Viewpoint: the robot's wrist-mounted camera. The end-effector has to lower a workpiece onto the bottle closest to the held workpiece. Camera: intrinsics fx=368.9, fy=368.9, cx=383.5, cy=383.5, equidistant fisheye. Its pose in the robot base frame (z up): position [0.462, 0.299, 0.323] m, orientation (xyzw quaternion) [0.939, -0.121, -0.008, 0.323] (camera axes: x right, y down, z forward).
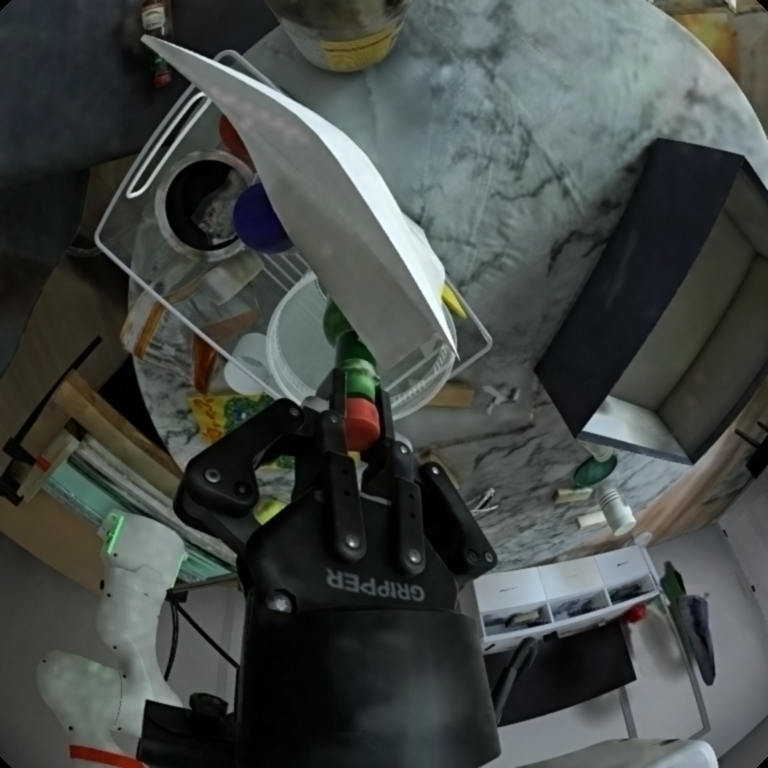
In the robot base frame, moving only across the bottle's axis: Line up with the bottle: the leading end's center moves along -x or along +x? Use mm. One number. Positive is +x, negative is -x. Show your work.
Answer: Move right ≈ 0.2 mm, along [0.96, -0.28, 0.00]
Move to the far side ≈ -1.6 mm, along [-0.28, -0.96, 0.00]
x: 0.2 × 0.96 + -1.6 × -0.28 = 0.6 mm
Final answer: +0.6

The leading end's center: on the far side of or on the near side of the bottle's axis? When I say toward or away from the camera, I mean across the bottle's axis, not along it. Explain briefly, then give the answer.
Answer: Leading end at (354, 415), bottle at (354, 407)
Gap along the axis ≈ 4.1 mm
Pushed straight on, it lands at (354, 409)
Its miss has a component of 2.4 px to the far side
Scale that way ≈ 1.48 px/mm
Offset = 2.4 / 1.48 = 1.6 mm
Final answer: far side

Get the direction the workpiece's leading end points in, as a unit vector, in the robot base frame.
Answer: [-0.01, 0.01, -1.00]

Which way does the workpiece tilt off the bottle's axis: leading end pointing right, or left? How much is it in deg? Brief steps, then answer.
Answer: Leading end at (354, 415)
10 mm back along its center line: (354, 429)
If it were straight, that would be at (354, 429)
The difference has a component of 0.2 px right
At about 2.08 px/mm, that's 0.2 / 2.08 = 0.1 mm
Its back end leans asin(0.1 / 10) = 1° that way, so its leading end points left
Final answer: left, 1 degree

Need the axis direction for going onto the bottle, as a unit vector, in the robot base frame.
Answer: [0.00, 0.00, -1.00]
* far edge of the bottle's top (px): (354, 422)
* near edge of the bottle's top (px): (354, 391)
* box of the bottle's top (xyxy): [335, 391, 374, 422]
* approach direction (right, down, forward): [-0.06, -0.61, 0.79]
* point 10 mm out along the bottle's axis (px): (355, 420)
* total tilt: 1 degree
